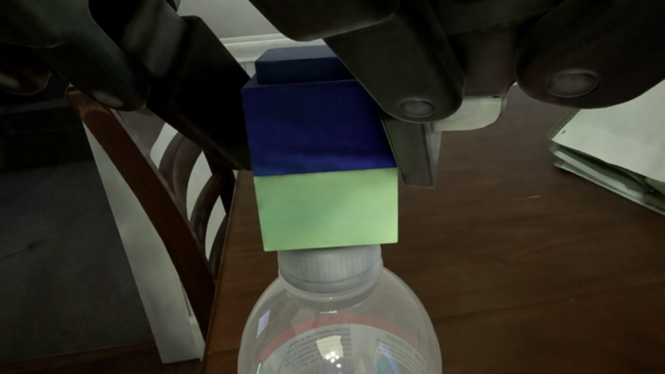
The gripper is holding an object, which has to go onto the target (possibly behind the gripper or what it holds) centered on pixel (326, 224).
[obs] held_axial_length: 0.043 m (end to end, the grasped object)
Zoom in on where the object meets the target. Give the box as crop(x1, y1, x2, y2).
crop(210, 0, 560, 350)
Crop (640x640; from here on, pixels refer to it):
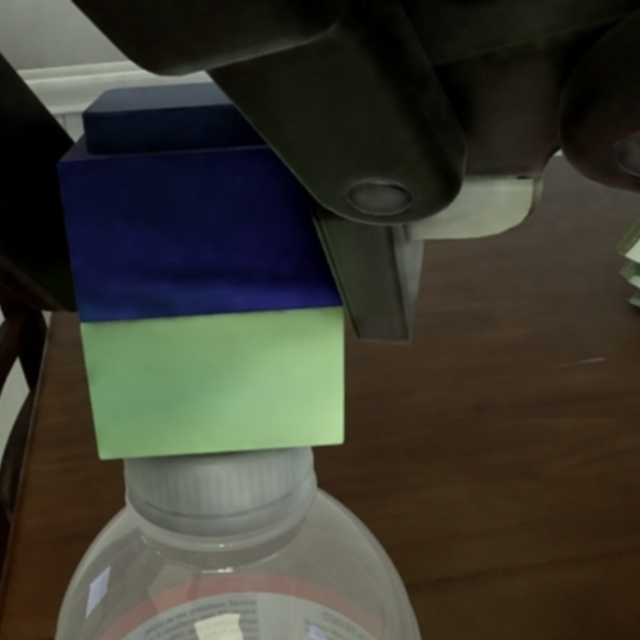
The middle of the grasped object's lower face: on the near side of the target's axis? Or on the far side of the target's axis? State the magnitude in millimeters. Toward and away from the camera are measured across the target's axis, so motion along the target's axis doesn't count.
far side, 2.1 mm
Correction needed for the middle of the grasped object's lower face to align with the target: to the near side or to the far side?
near side
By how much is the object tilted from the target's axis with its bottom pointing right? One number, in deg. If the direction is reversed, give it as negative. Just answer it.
-1
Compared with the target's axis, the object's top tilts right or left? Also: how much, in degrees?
right, 1°
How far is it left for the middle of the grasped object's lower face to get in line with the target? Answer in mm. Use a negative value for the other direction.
1.0
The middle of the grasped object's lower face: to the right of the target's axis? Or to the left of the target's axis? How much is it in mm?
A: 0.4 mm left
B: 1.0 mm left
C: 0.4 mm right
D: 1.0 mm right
D
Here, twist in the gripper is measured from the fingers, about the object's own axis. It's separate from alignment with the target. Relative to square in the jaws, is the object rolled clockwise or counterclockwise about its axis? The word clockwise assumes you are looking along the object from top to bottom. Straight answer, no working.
counterclockwise
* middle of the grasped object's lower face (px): [219, 395]
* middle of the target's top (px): [213, 410]
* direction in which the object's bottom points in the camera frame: [0.06, 0.91, 0.40]
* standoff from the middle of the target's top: 1.2 mm
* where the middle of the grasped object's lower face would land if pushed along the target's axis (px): [219, 402]
